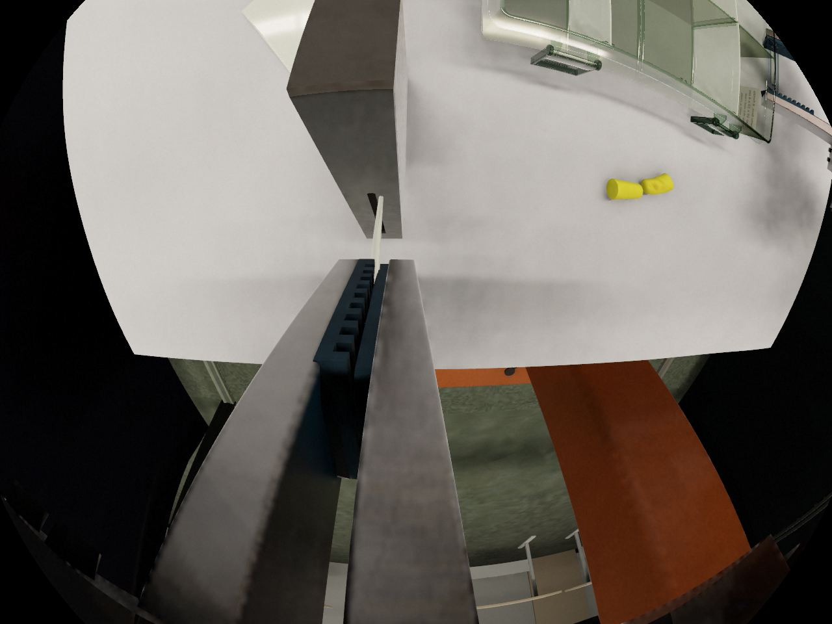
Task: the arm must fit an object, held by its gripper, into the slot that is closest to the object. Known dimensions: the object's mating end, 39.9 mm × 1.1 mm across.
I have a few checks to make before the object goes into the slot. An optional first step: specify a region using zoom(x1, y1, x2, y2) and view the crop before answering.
zoom(300, 170, 430, 300)
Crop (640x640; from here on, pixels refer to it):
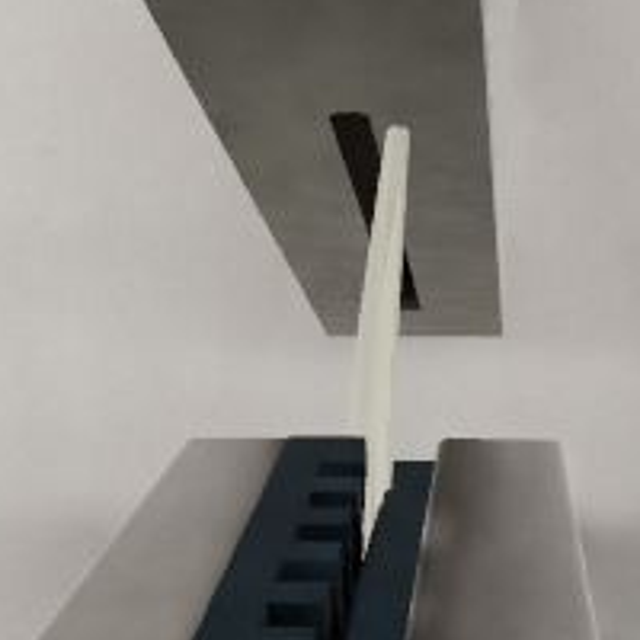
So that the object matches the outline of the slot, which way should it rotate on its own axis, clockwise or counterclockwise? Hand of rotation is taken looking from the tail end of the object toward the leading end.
counterclockwise
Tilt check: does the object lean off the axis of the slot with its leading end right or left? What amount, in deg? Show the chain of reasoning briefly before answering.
Leading end at (371,290)
10 mm back along its center line: (362,450)
If it were straight, that would be at (366,456)
The difference has a component of 3.3 px left
At about 17.33 px/mm, that's 3.3 / 17.33 = 0.2 mm
Its tail end leans asin(0.2 / 10) = 1° that way, so its leading end points right
=> 1° right
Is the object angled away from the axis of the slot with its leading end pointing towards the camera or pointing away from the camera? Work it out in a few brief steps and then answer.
If it were straight, the object would be seen about 75° from end-on
It's seen about 66° from end-on
Its tail end leans 75 - 66 = 9° towards the camera, so its leading end points away from the camera
=> away
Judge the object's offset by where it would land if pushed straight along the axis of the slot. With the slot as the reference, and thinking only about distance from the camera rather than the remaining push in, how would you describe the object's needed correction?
Further from the camera
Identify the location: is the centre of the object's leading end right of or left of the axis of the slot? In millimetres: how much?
0.6 mm left
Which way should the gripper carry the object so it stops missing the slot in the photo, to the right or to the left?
It should carry it to the right.
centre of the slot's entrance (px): (383,231)
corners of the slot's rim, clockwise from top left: (327,112), (367,112), (421,310), (394,310)
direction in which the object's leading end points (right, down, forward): [0.01, -0.99, 0.15]
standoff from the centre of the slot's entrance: 5.1 mm
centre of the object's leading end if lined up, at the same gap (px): (380,309)
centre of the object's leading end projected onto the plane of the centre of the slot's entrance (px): (374,209)
